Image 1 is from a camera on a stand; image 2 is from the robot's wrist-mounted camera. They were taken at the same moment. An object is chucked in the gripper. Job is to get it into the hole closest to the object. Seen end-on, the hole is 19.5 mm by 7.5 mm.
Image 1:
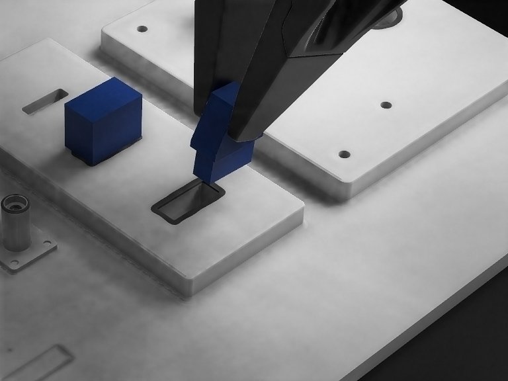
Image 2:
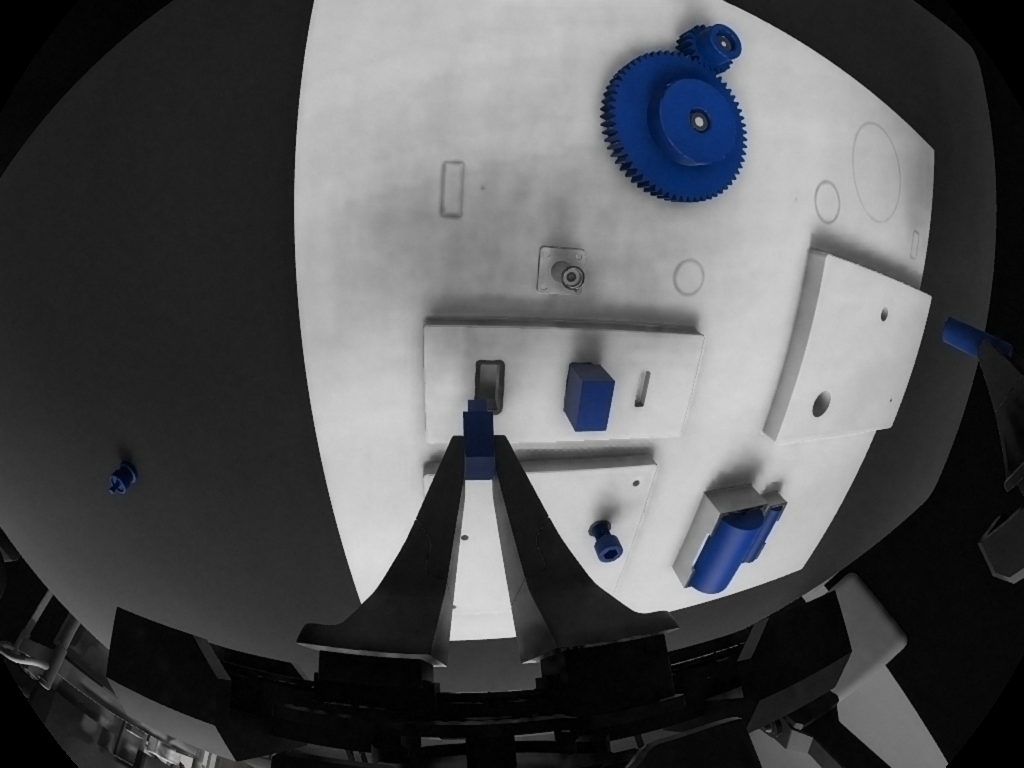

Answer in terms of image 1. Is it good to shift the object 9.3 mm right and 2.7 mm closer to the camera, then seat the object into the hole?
No. That move goes the wrong way. Swing the object's tail end 5 degrees left and 2 degrees closer to the camera, pivoting on its leading end. Move the object 9.3 mm left and 2.7 mm closer to the camera. Then slide it straight in.
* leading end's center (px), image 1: (222, 167)
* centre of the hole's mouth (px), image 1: (188, 200)
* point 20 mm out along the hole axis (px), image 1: (191, 147)
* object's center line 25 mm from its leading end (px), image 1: (233, 98)
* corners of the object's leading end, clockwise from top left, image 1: (192, 173), (234, 150), (251, 161), (209, 185)
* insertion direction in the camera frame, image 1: [-0.06, 0.77, 0.64]
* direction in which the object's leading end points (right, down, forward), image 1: [-0.15, 0.78, 0.60]
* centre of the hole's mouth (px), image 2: (489, 388)
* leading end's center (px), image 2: (477, 421)
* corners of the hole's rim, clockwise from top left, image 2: (480, 364), (500, 364), (497, 410), (478, 410)
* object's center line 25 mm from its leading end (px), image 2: (479, 465)
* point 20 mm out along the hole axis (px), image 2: (494, 412)
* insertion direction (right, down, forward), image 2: [-0.14, -0.41, 0.90]
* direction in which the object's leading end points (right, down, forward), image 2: [-0.10, -0.48, 0.87]
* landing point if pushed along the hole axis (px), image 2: (475, 407)
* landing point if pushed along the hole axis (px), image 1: (220, 196)

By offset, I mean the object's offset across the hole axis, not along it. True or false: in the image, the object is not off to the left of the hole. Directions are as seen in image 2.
False
